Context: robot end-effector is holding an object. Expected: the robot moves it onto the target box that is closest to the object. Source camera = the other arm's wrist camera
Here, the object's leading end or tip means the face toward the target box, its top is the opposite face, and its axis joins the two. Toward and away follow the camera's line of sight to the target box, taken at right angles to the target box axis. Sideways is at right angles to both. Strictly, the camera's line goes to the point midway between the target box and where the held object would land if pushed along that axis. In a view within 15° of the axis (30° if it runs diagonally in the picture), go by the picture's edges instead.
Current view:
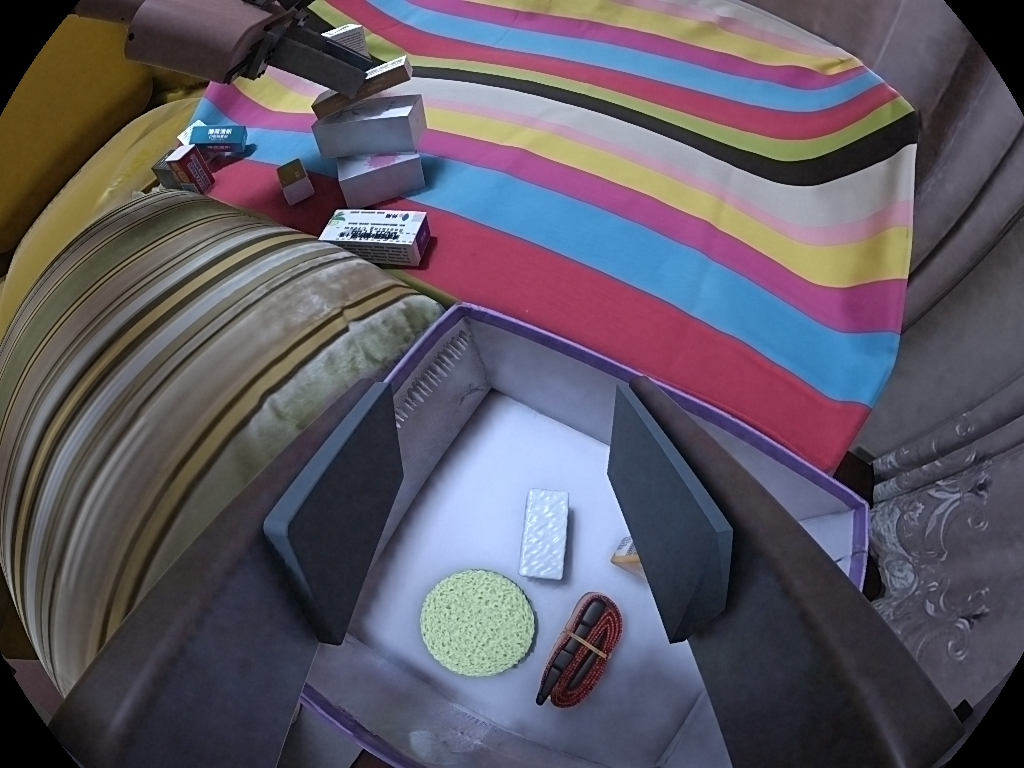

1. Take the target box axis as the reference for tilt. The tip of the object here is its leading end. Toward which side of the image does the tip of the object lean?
Right
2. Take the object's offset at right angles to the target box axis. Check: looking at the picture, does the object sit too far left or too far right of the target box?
Too far right
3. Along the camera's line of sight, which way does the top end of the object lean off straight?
Away from the camera
